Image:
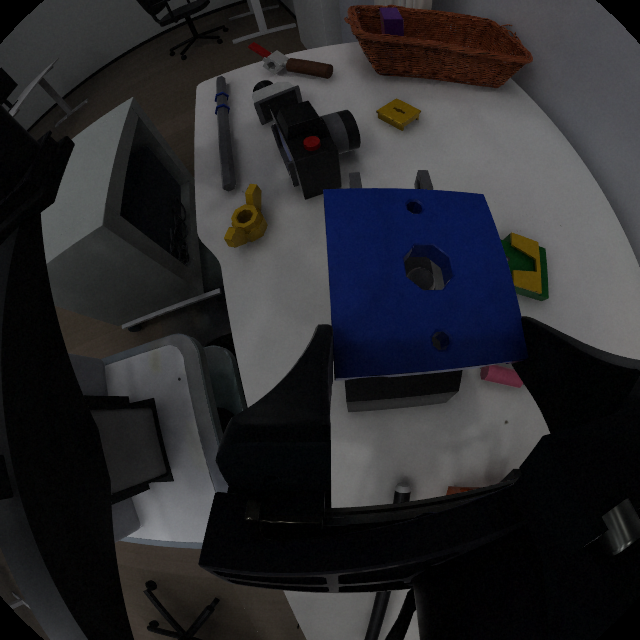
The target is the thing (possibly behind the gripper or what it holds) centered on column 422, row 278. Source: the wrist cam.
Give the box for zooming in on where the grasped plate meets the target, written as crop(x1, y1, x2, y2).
crop(230, 130, 540, 440)
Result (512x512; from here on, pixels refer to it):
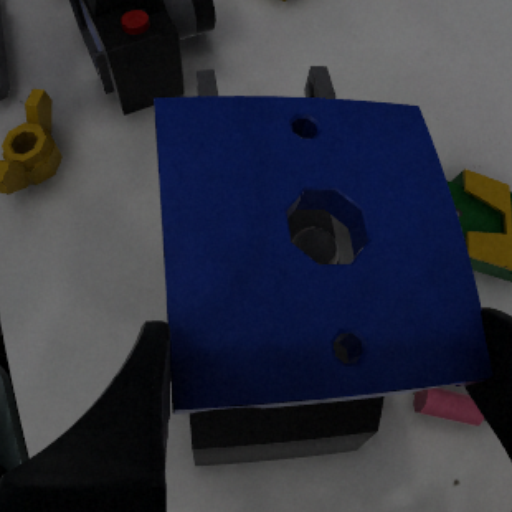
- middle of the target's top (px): (317, 245)
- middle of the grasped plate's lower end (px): (315, 243)
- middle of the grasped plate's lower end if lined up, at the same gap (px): (326, 232)
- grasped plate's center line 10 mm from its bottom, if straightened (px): (323, 230)
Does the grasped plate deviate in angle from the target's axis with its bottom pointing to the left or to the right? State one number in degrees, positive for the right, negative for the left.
-4
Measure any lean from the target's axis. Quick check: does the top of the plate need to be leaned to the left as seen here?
Yes.
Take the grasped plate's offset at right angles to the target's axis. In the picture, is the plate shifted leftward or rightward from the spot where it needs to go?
It's shifted leftward.
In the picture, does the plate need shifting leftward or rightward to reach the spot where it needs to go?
It needs shifting rightward.
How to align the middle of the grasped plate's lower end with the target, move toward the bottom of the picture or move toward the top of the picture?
up
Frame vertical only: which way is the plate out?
Toward the bottom
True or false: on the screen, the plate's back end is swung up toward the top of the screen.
True
